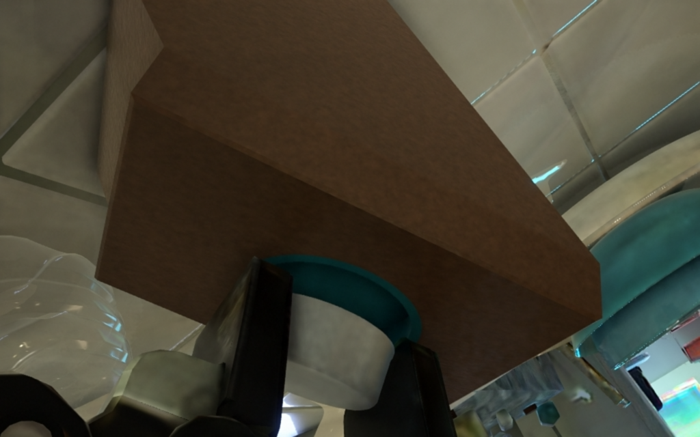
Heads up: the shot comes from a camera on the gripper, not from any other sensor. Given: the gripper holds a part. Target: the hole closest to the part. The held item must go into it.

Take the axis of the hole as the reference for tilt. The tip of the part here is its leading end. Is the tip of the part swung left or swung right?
It's swung right.

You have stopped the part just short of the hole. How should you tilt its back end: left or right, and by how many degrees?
Right, 4°

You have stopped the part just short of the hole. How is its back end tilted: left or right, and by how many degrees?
Left, 4°

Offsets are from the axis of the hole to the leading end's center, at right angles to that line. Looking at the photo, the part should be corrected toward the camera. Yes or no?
No

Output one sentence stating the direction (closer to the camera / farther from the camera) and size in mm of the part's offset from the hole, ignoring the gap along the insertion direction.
The part is 3.0 mm closer to the camera.

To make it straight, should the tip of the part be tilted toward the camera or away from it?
The tip should be tilted 11° away from the camera.

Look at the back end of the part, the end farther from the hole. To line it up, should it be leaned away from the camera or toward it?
Toward it
